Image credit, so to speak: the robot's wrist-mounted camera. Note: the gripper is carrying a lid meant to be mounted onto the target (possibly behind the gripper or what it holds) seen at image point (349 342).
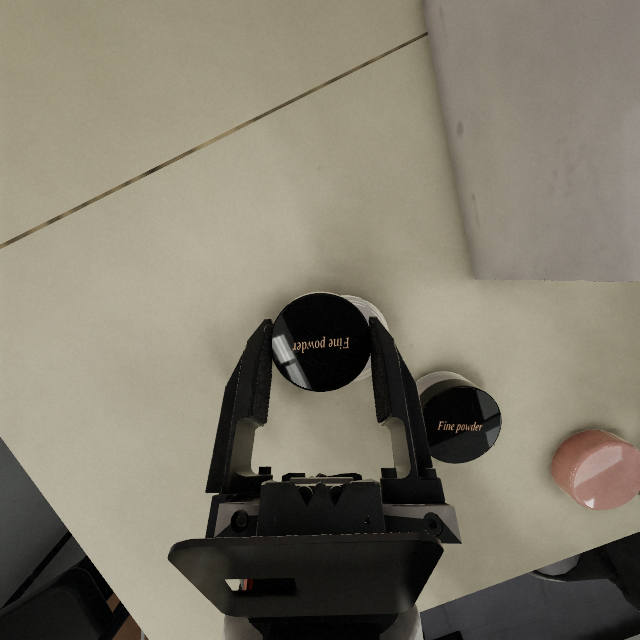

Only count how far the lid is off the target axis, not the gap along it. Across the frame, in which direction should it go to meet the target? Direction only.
right
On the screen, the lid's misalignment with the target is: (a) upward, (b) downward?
(a) upward
